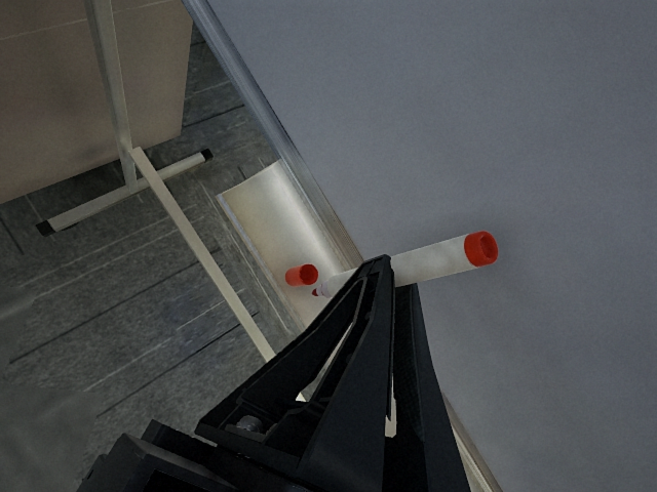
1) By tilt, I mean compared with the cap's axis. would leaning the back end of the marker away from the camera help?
no

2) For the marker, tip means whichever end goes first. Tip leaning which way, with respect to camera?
Toward the camera.

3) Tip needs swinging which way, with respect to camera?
Away from the camera.

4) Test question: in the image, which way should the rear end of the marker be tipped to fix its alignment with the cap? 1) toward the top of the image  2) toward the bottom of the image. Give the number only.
2

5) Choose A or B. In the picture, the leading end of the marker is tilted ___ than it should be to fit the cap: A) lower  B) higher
A

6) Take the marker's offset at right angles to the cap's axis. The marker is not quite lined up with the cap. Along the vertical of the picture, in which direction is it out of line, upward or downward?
Downward
